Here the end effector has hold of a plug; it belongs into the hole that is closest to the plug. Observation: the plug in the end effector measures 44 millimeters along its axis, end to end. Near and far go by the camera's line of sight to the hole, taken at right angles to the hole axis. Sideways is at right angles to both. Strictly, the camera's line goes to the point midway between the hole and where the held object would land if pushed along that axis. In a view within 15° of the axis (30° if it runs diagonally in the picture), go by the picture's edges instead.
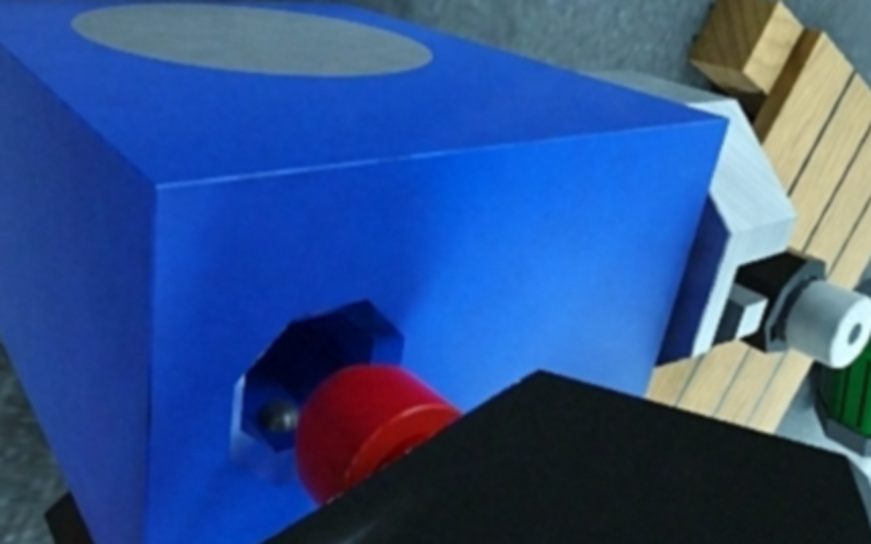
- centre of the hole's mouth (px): (321, 394)
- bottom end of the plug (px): (345, 416)
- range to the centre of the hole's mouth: 8.7 cm
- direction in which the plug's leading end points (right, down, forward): [-0.49, -0.28, 0.83]
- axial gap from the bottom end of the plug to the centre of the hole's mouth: 4.1 mm
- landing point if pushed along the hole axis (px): (324, 395)
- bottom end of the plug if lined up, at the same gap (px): (342, 415)
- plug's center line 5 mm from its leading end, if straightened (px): (373, 444)

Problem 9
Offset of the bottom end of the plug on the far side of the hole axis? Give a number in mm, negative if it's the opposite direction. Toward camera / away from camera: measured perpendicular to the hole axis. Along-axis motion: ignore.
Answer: 0.5

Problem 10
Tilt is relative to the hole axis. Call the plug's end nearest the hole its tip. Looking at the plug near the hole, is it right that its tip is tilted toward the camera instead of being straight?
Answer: No

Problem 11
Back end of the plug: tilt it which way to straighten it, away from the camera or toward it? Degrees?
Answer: Away from the camera, 6°
